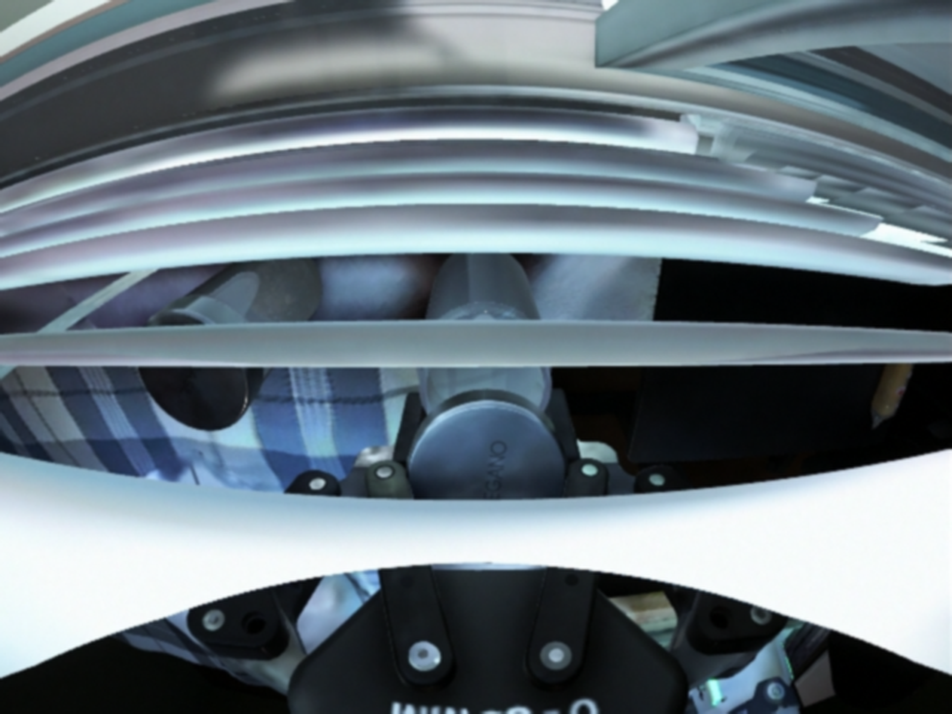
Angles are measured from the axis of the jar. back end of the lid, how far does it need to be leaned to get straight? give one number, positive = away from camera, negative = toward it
+15°

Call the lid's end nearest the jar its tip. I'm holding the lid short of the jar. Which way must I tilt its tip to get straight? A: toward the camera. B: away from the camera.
A

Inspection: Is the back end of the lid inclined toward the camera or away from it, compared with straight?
The back end is inclined 15° toward the camera.

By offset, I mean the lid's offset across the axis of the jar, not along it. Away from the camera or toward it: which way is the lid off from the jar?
away

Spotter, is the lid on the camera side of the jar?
No

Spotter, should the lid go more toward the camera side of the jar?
Yes
